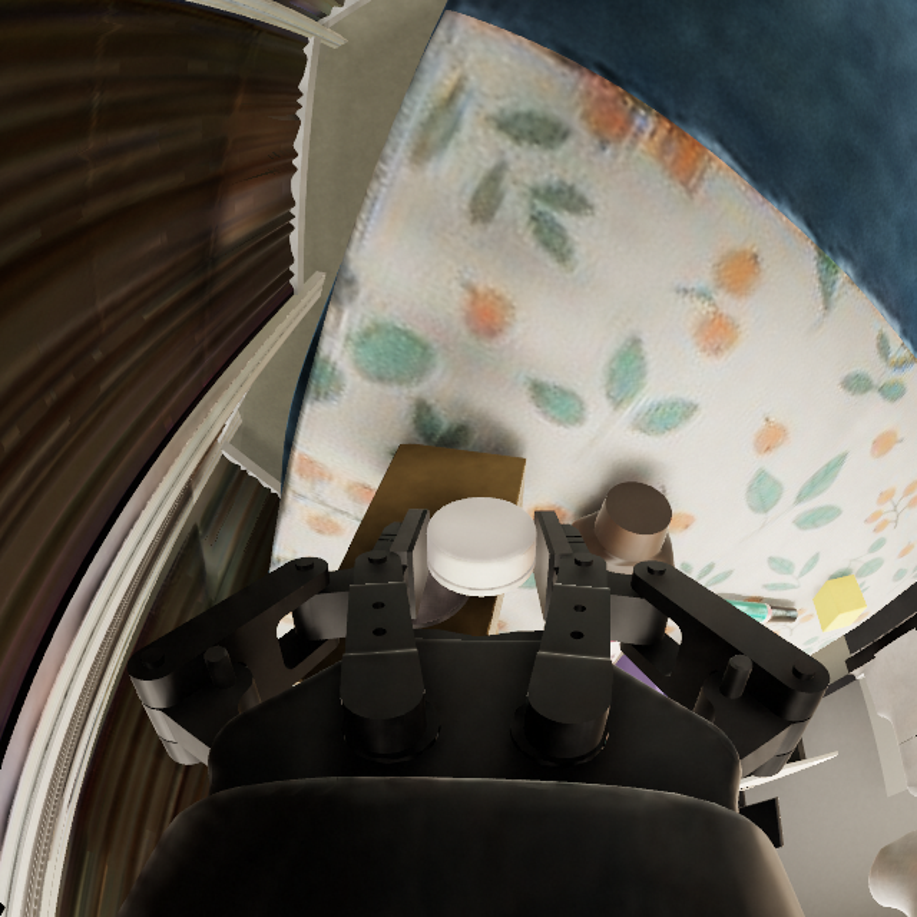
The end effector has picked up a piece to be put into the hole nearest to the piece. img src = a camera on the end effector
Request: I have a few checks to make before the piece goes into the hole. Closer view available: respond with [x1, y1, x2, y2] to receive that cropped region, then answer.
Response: [250, 330, 690, 770]
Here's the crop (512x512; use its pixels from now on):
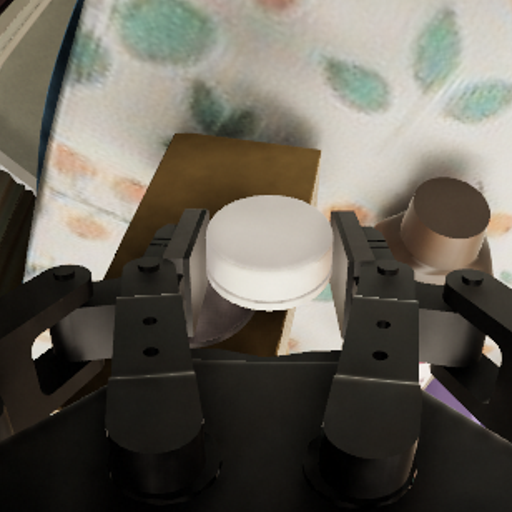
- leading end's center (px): [269, 266]
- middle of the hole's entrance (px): [192, 286]
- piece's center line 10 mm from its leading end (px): [269, 240]
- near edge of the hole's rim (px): [196, 342]
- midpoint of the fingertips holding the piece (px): [269, 248]
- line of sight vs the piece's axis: 49°
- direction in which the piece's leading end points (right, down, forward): [0.02, 0.88, 0.48]
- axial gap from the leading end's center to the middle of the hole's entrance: 9.4 mm
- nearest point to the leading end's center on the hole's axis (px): [189, 269]
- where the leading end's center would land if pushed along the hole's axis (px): [269, 283]

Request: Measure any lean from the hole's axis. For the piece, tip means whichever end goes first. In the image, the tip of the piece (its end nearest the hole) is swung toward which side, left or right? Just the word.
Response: left

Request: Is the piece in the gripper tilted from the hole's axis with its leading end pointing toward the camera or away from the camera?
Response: toward
